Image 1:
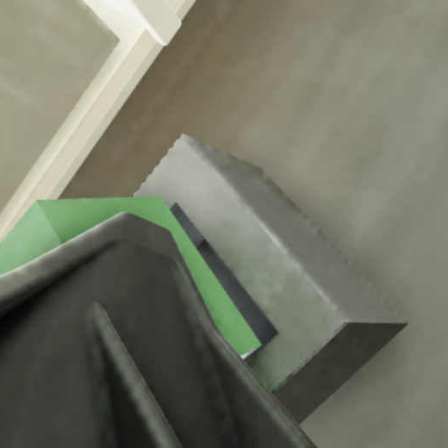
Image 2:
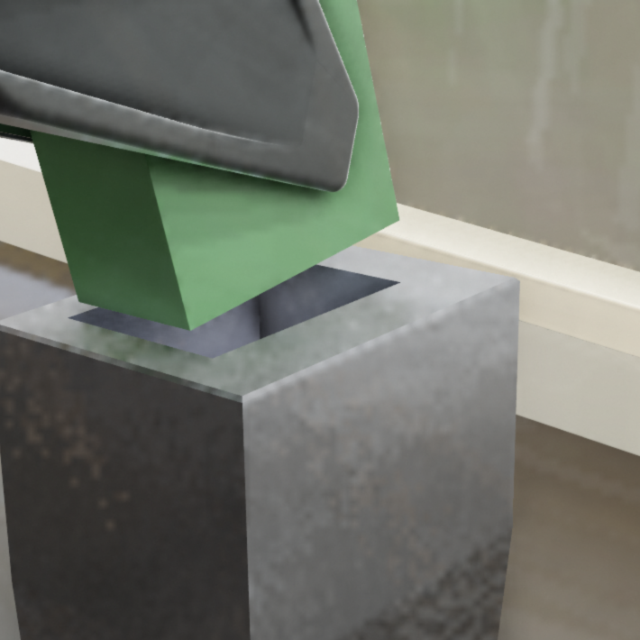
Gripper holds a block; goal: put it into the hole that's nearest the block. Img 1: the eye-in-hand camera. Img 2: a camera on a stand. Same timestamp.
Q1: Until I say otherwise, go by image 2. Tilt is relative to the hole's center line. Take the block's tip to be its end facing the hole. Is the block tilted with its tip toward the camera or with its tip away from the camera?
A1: It's tilted 3° with its tip away from the camera.
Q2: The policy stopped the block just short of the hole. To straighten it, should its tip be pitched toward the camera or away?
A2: Its tip should be pitched toward the camera.
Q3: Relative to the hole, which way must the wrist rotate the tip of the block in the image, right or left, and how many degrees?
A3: Left, 11 degrees
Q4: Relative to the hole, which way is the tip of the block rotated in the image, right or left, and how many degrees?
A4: Right, 11 degrees
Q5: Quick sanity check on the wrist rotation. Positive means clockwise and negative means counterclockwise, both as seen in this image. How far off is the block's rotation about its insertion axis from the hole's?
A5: 8°
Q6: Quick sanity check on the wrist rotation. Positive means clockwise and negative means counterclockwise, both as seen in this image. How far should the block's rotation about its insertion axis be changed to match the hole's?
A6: -8°
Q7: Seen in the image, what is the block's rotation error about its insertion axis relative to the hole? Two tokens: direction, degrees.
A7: clockwise 8
